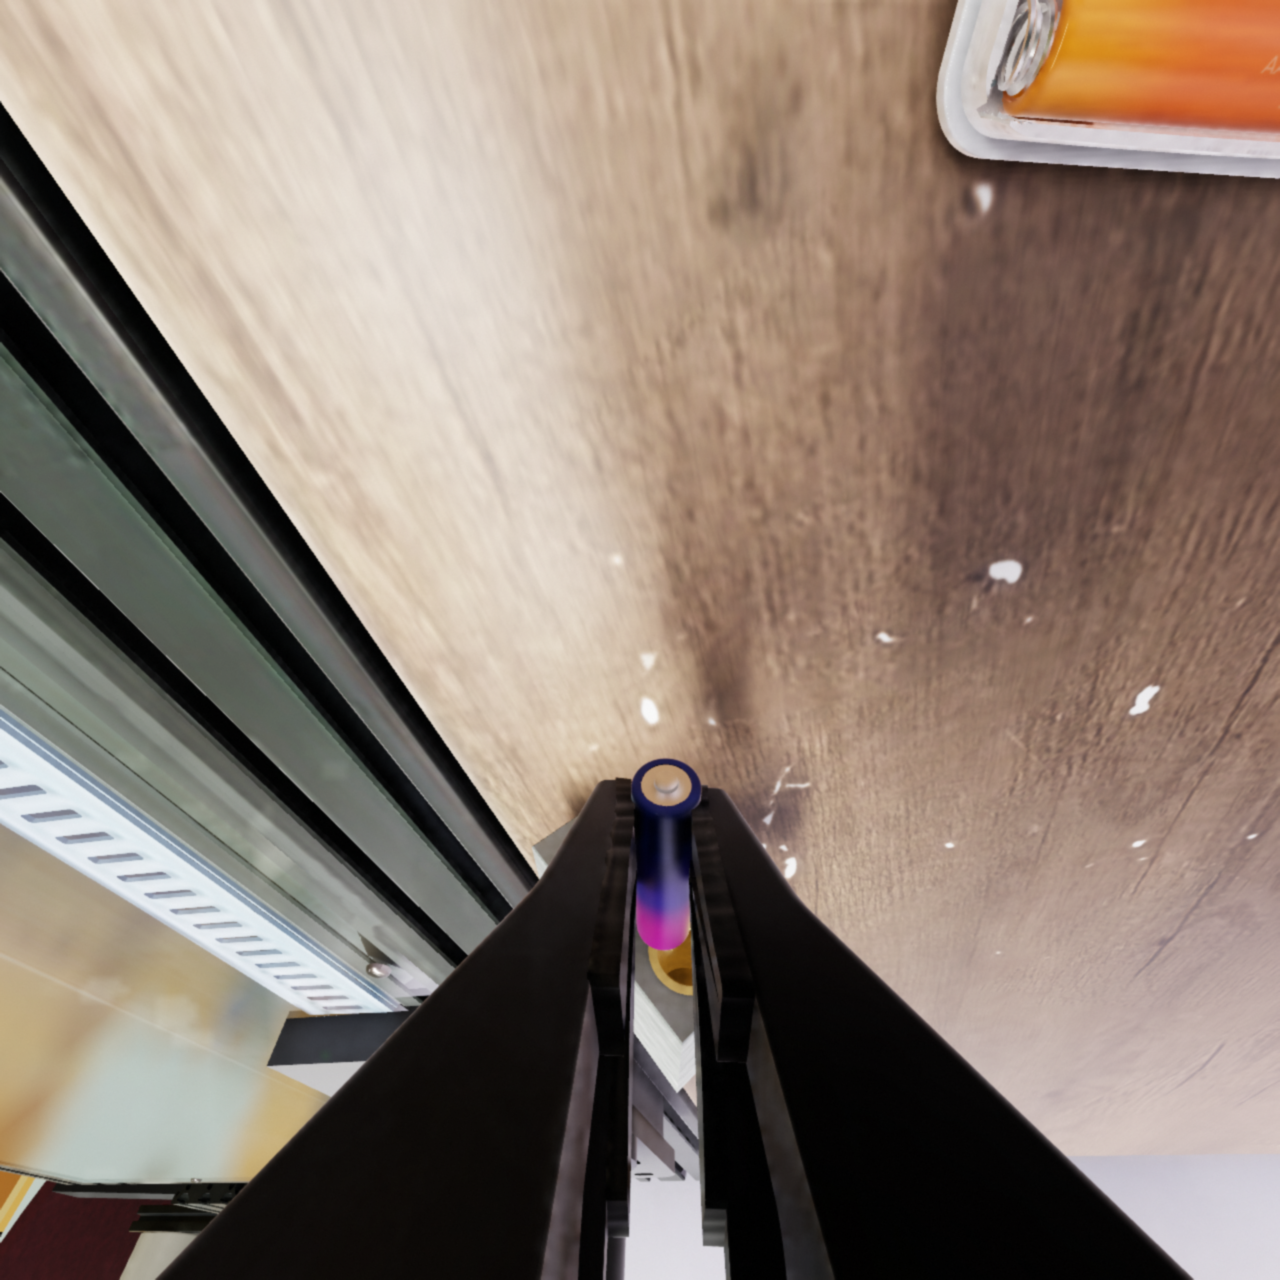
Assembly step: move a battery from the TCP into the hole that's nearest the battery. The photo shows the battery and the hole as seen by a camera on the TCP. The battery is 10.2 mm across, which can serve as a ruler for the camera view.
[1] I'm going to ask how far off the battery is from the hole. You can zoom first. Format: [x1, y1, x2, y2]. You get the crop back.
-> [550, 820, 760, 1030]
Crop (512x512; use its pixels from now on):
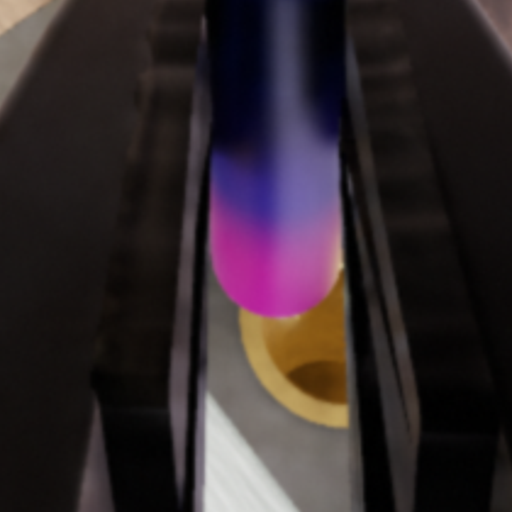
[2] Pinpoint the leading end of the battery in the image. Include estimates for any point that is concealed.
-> [276, 254]
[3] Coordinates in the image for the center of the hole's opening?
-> [341, 316]
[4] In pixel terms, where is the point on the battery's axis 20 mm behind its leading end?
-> [279, 120]
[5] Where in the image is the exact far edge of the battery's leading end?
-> [281, 191]
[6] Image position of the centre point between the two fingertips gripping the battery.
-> [281, 1]
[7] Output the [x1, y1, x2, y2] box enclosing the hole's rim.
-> [260, 235, 423, 404]
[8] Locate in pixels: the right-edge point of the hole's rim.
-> [423, 325]
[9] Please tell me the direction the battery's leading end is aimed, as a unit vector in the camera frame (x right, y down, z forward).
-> [0.02, 0.77, 0.64]
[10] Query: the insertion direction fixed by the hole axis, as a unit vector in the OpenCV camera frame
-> [0.01, 0.76, 0.65]
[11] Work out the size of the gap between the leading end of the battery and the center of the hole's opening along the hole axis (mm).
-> 12
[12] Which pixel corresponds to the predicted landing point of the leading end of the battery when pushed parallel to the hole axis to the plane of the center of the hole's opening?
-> [274, 317]
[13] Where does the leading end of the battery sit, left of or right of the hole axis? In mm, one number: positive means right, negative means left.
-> -6
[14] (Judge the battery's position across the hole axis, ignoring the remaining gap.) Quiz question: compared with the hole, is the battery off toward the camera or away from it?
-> Toward it
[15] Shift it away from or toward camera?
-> Away
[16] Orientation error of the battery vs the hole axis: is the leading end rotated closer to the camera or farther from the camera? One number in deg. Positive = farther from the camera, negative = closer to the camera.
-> -0.6
